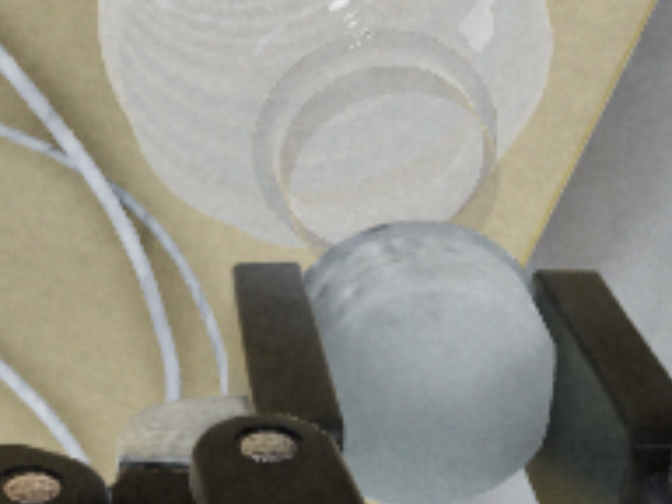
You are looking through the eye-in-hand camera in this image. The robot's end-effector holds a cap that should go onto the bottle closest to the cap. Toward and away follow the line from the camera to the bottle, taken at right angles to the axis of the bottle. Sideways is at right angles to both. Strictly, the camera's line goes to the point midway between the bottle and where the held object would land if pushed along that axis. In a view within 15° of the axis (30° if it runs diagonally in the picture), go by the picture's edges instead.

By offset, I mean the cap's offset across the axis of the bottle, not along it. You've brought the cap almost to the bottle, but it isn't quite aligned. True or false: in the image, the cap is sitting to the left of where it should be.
True

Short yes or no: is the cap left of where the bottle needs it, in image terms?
Yes

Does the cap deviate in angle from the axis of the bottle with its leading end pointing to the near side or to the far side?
Far side

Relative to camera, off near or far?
Far

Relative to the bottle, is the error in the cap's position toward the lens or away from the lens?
Away from the lens
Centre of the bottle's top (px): (381, 160)
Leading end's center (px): (409, 343)
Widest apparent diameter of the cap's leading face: 273 px
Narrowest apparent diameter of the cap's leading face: 239 px
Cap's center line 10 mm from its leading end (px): (426, 388)
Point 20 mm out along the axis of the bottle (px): (417, 242)
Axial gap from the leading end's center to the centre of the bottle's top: 31 mm
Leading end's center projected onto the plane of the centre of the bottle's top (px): (353, 201)
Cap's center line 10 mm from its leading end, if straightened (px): (431, 399)
